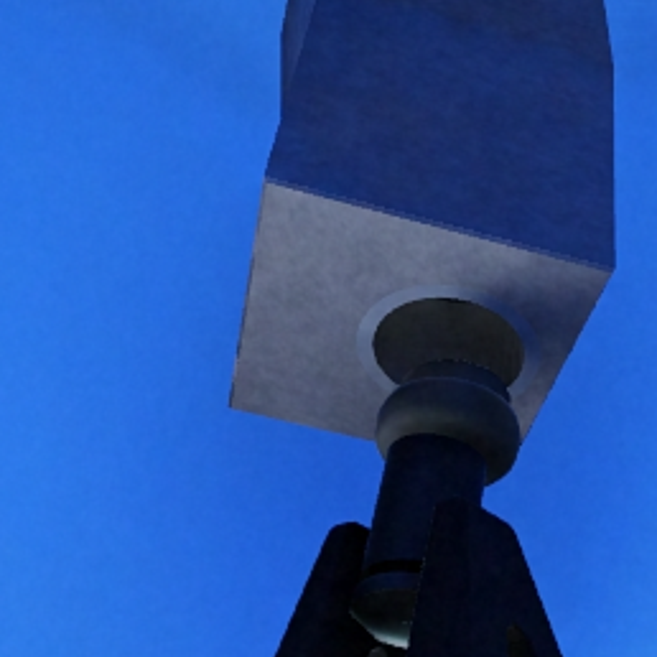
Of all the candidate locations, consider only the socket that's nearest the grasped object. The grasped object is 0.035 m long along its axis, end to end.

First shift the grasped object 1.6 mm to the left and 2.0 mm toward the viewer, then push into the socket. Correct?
No. That move goes the wrong way. Shift the grasped object 1.6 mm to the left and 2.0 mm away from the viewer. Then guide it straight in.

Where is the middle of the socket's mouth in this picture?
(448, 352)

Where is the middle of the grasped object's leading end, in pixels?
(455, 390)

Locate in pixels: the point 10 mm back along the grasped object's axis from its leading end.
(447, 448)

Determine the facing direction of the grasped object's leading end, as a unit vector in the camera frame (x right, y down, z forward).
[0.13, -0.80, 0.59]

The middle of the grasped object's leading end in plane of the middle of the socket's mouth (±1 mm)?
no

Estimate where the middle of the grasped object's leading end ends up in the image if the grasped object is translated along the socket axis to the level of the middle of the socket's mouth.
(460, 343)

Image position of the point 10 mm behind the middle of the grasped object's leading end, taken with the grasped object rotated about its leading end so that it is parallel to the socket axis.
(449, 448)

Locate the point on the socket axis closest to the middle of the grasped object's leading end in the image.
(443, 398)
